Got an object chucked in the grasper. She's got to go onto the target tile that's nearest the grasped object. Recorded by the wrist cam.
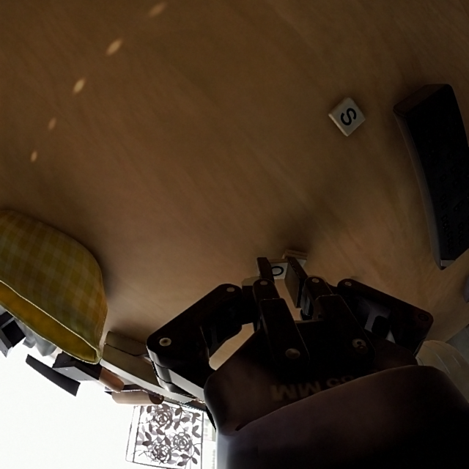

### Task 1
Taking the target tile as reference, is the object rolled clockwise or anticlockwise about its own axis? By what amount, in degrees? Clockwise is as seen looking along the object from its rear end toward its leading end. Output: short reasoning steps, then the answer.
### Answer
Across its leading end, its midline runs from (262, 267) to (287, 266)
Matched to the target tile, that would run from (263, 265) to (286, 268)
So it's rolled about 14° anticlockwise
=> Anticlockwise, 14 deg
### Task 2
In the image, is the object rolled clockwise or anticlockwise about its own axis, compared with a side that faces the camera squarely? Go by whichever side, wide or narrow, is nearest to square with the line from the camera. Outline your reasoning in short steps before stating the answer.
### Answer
Across its leading end, its midline runs from (262, 267) to (287, 266)
Square to the camera, that would run from (262, 269) to (287, 264)
So it's rolled about 15° clockwise
=> Clockwise
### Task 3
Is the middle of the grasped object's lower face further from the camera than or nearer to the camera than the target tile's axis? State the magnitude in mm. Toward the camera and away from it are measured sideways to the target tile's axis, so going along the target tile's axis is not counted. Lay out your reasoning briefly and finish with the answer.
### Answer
Leading end at (275, 267), target tile at (292, 266)
Gap along the axis ≈ 2.7 mm
Pushed straight on, it lands at (274, 264)
Its miss has a component of 6.9 px nearer to the camera
Scale that way ≈ 0.96 px/mm
Offset = 6.9 / 0.96 = 7.2 mm
=> Nearer, 7.2 mm
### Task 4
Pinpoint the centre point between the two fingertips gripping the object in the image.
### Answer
(275, 269)
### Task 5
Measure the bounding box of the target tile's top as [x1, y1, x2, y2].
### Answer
[276, 255, 308, 277]
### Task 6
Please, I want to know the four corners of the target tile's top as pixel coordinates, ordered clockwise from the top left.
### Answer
(285, 255), (308, 259), (298, 277), (276, 273)
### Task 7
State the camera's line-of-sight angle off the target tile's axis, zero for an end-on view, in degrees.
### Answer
44 deg
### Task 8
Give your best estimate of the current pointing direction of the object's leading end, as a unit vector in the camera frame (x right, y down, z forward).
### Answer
[-0.02, -0.63, 0.78]
